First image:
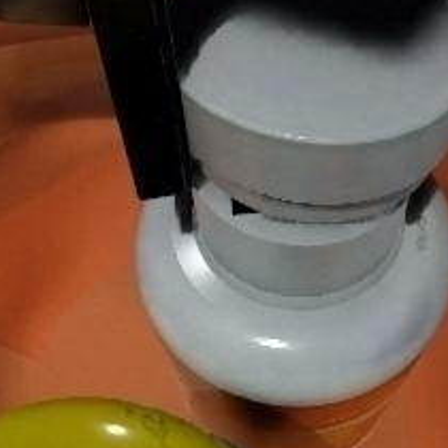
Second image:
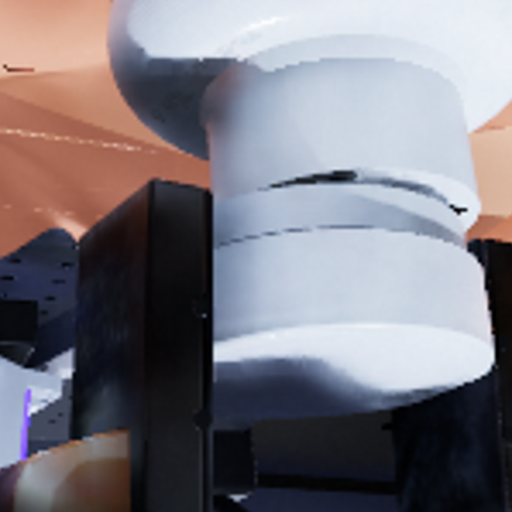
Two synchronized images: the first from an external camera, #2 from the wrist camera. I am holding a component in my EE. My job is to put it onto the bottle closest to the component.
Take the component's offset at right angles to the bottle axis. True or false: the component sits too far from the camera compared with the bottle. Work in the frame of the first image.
True

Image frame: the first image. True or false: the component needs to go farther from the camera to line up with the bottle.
False

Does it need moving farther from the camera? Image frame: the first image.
No.

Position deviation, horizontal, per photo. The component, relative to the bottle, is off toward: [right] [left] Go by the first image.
Right

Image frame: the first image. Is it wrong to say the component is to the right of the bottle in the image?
No

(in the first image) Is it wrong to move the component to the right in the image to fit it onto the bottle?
Yes
